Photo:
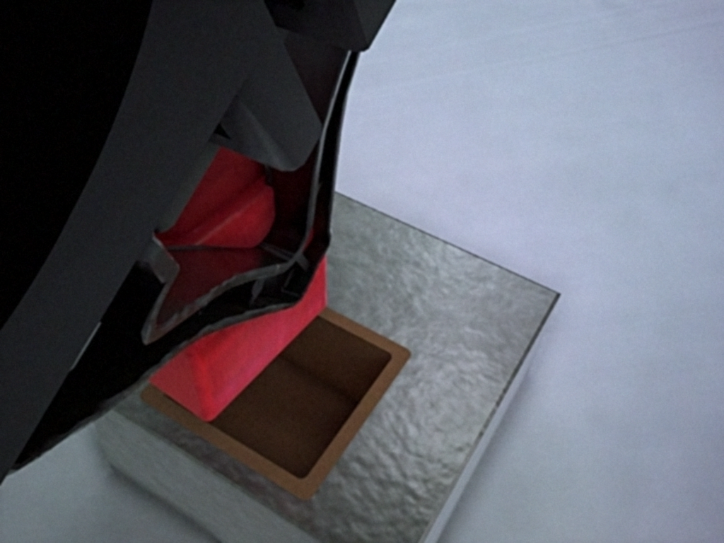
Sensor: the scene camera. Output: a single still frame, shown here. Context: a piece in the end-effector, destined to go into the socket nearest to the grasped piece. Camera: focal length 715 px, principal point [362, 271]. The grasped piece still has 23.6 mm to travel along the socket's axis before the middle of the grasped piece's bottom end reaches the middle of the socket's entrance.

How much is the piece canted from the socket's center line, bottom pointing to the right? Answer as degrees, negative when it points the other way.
+3
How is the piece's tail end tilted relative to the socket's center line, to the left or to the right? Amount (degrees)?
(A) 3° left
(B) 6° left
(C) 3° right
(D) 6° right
A
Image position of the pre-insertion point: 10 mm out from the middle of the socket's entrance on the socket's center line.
[280, 344]
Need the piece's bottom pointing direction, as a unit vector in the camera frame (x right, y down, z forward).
[-0.03, 0.68, 0.73]
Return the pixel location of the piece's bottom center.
[206, 316]
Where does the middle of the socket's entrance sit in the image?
[280, 373]
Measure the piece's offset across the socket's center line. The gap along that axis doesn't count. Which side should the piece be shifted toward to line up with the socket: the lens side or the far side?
the far side
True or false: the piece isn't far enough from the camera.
True
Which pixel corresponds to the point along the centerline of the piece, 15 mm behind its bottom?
[194, 258]
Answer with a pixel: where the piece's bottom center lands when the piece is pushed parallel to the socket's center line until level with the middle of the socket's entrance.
[216, 390]
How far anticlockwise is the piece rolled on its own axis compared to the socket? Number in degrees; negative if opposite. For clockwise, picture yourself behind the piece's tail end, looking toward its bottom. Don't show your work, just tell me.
-5
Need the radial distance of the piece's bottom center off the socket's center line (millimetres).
13.6 mm
